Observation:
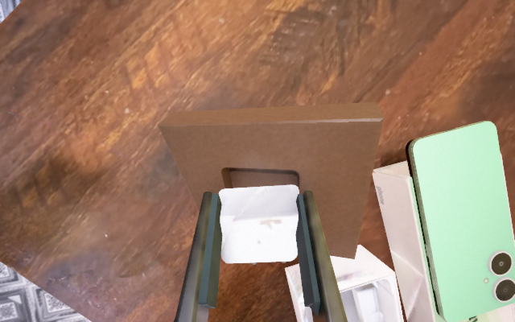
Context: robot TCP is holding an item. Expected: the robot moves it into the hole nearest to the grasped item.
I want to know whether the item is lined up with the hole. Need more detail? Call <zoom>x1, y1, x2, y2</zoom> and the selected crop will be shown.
<zoom>170, 130, 320, 280</zoom>
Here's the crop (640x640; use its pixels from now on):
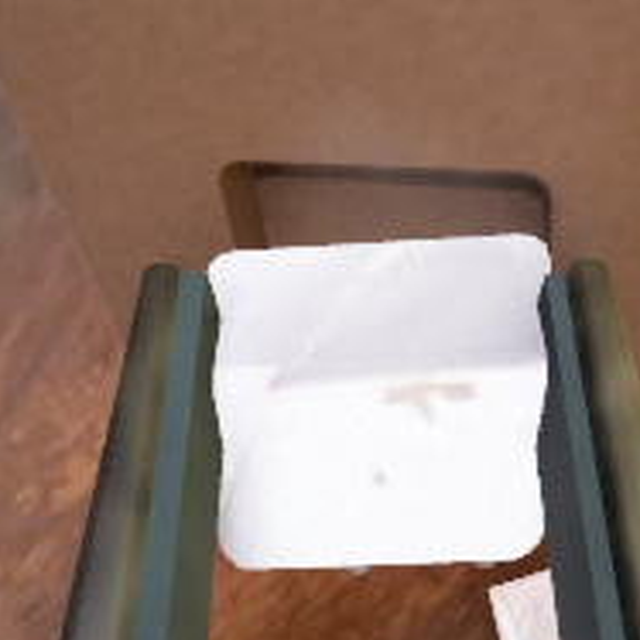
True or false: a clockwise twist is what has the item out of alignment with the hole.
True
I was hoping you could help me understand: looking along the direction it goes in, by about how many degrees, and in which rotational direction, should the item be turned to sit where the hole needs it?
3.9° counterclockwise
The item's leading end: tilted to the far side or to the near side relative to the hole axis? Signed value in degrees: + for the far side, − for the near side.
3.5
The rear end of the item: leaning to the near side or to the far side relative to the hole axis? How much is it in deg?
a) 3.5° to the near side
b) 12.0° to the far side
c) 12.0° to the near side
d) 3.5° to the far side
a
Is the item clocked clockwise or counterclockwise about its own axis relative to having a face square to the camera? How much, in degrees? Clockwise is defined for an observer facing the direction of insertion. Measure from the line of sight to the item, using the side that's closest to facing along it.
5.3° counterclockwise
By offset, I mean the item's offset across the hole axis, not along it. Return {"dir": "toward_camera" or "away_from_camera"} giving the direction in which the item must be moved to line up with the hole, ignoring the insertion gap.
{"dir": "toward_camera"}
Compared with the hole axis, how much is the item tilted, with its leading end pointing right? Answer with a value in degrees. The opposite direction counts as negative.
-13.5
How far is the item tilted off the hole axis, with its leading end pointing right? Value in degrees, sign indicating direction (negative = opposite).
-13.5
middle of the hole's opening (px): (387, 287)
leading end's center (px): (378, 342)
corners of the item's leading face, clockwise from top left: (190, 246), (540, 224), (535, 423), (248, 436)
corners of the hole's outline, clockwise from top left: (196, 159), (547, 172), (560, 403), (269, 371)
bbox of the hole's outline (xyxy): [196, 159, 560, 403]
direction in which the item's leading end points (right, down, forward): [0.01, -0.61, 0.79]
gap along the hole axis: 8 mm
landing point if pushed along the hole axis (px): (391, 300)
